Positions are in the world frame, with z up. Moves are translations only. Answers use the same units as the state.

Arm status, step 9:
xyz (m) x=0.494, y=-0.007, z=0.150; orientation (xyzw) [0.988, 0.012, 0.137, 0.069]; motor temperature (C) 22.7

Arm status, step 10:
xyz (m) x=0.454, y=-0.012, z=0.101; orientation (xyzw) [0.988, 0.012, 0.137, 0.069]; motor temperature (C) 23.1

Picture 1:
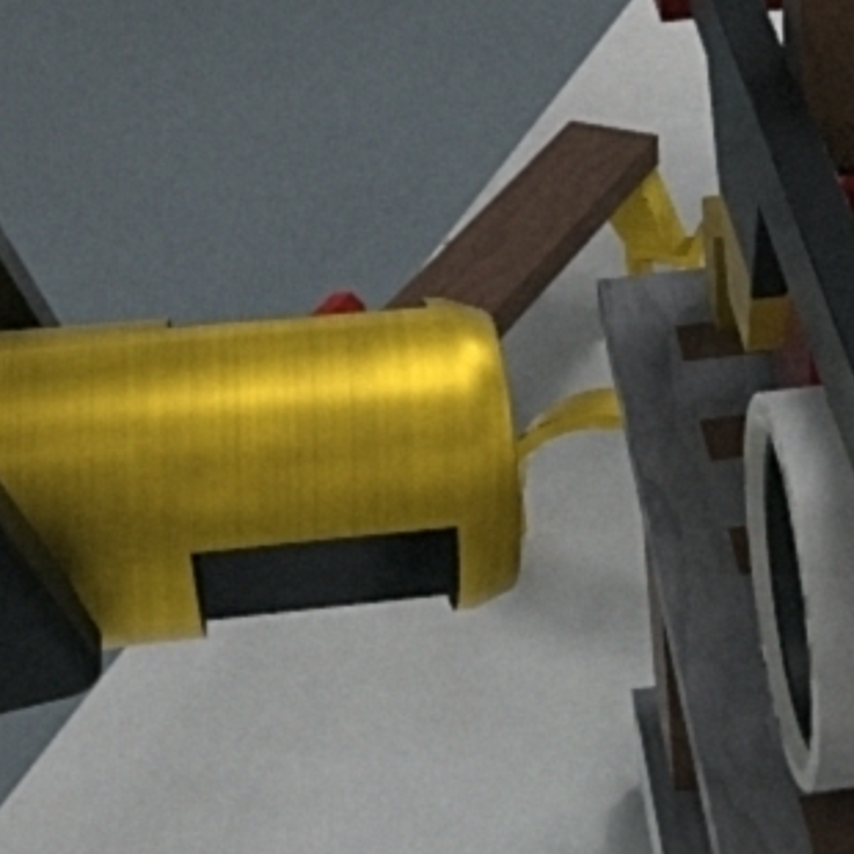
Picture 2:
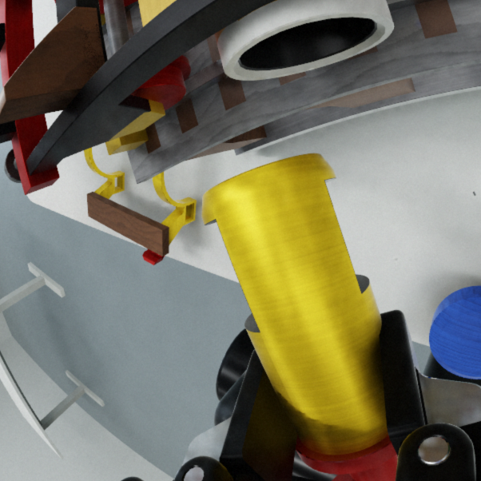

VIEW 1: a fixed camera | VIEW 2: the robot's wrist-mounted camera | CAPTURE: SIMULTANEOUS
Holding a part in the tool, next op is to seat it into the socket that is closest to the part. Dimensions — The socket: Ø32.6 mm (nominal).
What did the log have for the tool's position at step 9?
x=0.494, y=-0.007, z=0.150
